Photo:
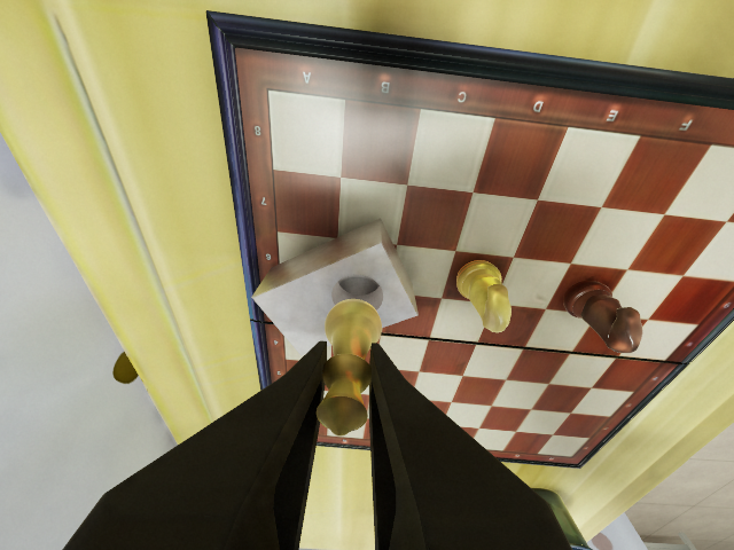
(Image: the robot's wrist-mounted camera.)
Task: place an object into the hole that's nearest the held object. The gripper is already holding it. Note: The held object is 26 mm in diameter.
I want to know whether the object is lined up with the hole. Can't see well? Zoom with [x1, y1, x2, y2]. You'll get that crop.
[210, 240, 480, 510]
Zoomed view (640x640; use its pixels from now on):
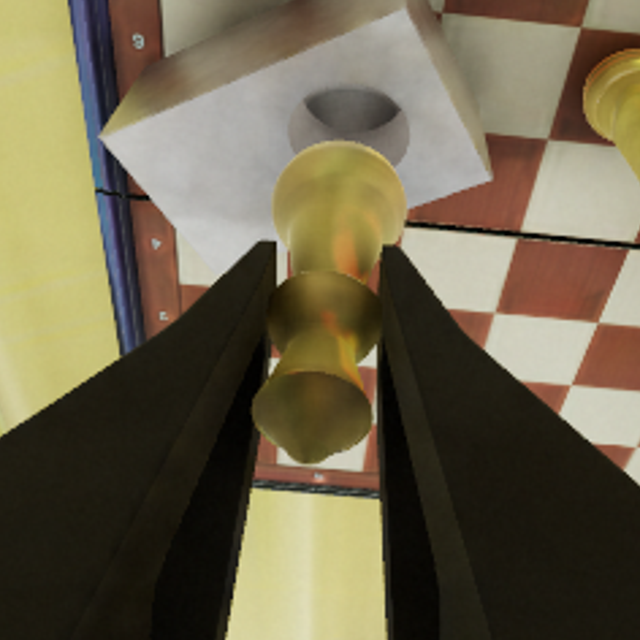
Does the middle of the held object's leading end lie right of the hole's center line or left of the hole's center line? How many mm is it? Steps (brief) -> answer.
Leading end at [340, 192], hole at [348, 135]
Gap along the axis ≈ 17.2 mm
Pushed straight in, it lands at [346, 141]
Its miss has a component of 2.0 px left
Scale that way ≈ 4.54 px/mm
Offset = 2.0 / 4.54 = 0.4 mm
Answer: left, 0.4 mm
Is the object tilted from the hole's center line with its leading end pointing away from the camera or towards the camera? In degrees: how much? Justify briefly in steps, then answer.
If it were straight, the object would be seen about 41° from end-on
It's seen about 35° from end-on
Its back end leans 41 - 35 = 6° towards the camera, so its leading end points away from the camera
Answer: away, 6°
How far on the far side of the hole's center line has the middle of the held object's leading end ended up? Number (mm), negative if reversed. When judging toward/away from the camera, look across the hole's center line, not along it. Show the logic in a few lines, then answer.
Leading end at [340, 192], hole at [348, 135]
Gap along the axis ≈ 17.2 mm
Pushed straight in, it lands at [346, 141]
Its miss has a component of 6.3 px away from the camera
Scale that way ≈ 3.69 px/mm
Offset = 6.3 / 3.69 = 1.7 mm
Answer: +1.7
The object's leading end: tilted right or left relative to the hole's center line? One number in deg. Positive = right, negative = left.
+1
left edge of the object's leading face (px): [278, 185]
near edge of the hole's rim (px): [354, 83]
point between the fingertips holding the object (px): [328, 271]
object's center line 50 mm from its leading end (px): [312, 411]
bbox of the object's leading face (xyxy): [279, 138, 402, 242]
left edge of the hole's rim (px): [288, 129]
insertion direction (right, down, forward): [0.03, -0.52, 0.86]
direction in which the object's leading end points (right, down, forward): [0.03, -0.42, 0.91]
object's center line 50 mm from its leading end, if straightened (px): [315, 436]
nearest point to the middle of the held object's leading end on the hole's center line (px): [343, 186]
